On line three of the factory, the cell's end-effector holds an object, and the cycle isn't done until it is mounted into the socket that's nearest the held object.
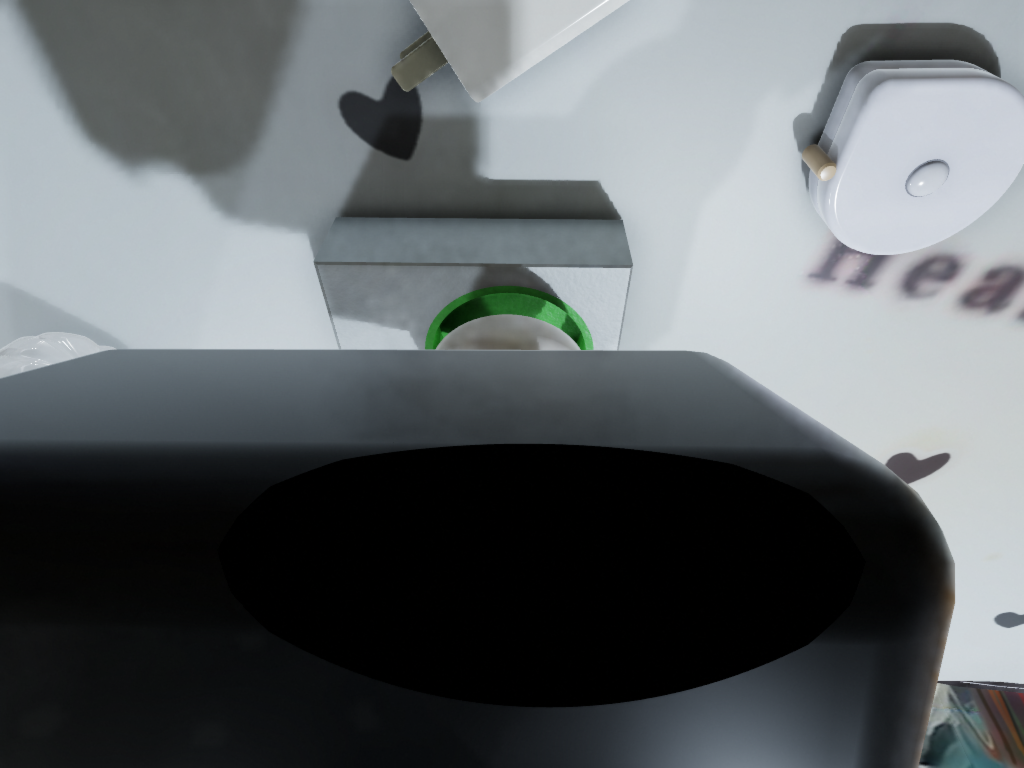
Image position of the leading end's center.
[508, 376]
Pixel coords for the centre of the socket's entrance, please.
[509, 355]
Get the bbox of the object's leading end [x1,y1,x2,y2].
[430, 313, 587, 429]
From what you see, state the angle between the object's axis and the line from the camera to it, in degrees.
43
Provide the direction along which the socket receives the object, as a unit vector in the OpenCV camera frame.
[0.03, -0.70, 0.71]
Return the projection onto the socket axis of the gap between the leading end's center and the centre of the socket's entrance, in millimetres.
14
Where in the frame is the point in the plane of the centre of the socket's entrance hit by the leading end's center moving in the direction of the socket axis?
[510, 348]
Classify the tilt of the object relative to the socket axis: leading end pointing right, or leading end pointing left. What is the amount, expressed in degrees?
0°
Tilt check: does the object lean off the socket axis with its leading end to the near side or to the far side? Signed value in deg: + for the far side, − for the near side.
+1
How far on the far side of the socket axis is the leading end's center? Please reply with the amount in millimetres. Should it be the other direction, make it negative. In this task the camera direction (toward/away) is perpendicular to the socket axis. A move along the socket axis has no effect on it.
-3
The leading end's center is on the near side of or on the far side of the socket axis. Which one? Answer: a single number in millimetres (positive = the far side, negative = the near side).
-3
